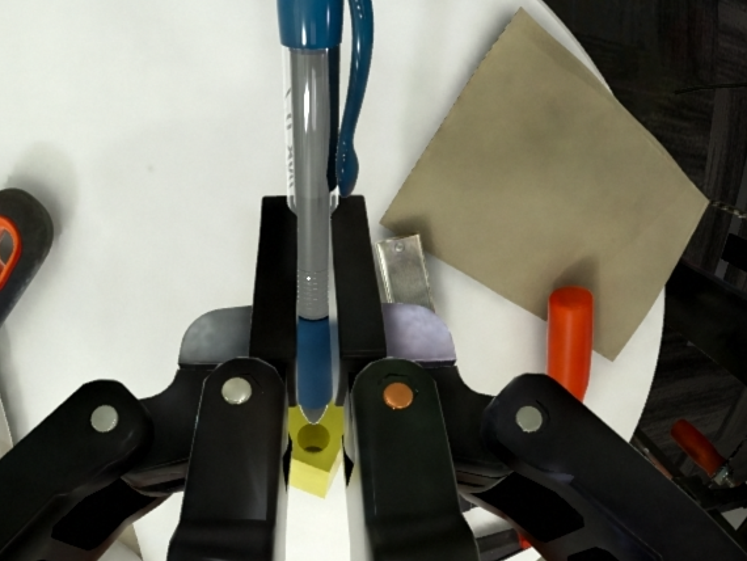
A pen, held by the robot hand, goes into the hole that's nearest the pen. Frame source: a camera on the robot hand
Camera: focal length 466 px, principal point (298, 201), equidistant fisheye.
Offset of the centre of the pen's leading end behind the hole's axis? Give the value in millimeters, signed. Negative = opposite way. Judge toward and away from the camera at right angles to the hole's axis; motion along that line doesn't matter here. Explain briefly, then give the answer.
Leading end at (313, 418), hole at (313, 437)
Gap along the axis ≈ 26.1 mm
Pushed straight in, it lands at (312, 444)
Its miss has a component of 7.0 px toward the viewer
Scale that way ≈ 2.47 px/mm
Offset = 7.0 / 2.47 = 2.8 mm
So: -2.8
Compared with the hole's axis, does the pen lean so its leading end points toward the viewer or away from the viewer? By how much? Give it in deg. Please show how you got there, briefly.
If it were straight, the pen would be seen about 22° from end-on
It's seen about 29° from end-on
Its back end leans 29 - 22 = 7° away from the viewer, so its leading end points toward the viewer
So: Toward, 7°
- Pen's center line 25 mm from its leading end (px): (313, 375)
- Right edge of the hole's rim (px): (330, 438)
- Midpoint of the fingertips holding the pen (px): (312, 229)
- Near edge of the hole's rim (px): (312, 452)
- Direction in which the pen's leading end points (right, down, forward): [0.02, 0.83, 0.56]
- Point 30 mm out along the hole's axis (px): (314, 406)
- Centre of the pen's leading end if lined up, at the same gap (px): (314, 410)
